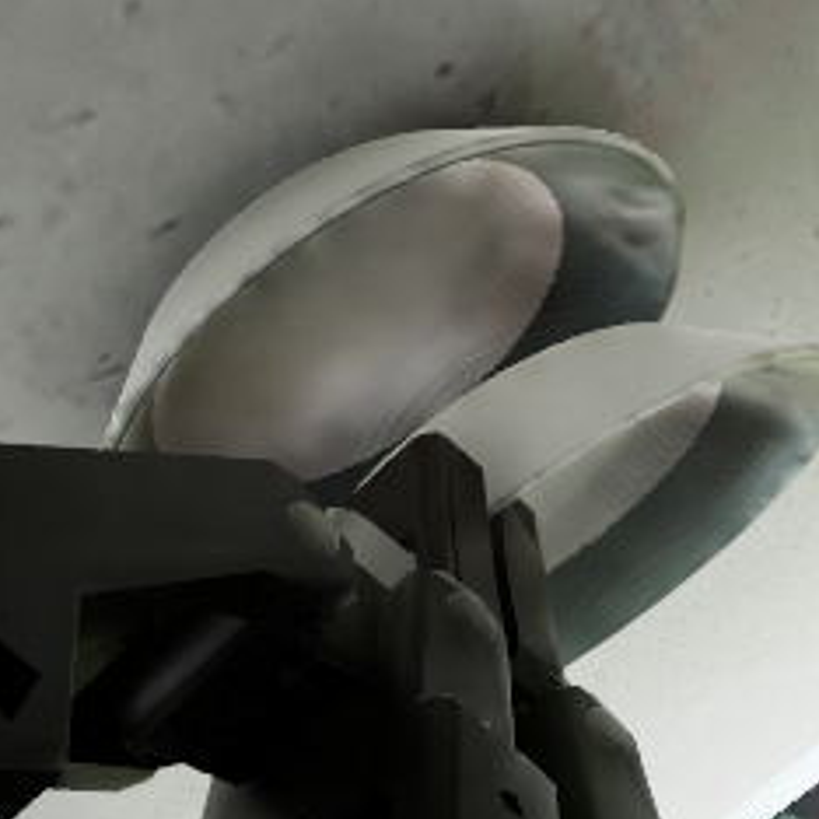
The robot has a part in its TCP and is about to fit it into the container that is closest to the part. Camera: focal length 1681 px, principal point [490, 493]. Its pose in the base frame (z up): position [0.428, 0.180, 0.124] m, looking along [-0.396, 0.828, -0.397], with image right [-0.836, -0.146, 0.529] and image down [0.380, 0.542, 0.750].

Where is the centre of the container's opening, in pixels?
[408, 394]

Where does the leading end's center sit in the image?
[489, 460]

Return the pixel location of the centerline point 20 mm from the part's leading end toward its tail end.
[574, 580]

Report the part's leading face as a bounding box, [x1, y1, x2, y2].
[304, 316, 664, 590]

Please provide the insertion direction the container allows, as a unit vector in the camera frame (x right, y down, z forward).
[-0.53, -0.75, 0.40]

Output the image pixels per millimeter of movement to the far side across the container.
3.5

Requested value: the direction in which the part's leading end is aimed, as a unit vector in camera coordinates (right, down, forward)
[-0.55, -0.78, 0.30]

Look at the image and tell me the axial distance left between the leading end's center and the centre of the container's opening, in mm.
11.8 mm

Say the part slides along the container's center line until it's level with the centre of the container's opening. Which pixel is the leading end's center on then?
[442, 395]

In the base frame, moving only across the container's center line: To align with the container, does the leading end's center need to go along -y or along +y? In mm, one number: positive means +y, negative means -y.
-3.9

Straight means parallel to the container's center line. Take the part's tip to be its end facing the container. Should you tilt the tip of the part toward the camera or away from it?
away

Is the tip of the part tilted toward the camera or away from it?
toward

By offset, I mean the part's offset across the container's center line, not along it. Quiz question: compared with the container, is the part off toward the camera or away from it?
Away from it

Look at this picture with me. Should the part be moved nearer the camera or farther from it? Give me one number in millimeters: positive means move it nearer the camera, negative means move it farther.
+6.1 mm

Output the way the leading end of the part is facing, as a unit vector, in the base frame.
[0.05, -0.09, -1.00]

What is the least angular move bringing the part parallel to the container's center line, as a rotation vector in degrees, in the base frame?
[5, 3, 0]

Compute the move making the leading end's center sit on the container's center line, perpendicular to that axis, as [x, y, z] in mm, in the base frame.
[5.9, -3.9, 0.0]

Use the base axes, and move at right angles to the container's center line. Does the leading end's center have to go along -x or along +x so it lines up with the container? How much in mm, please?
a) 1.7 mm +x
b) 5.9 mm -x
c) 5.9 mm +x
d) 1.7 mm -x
c
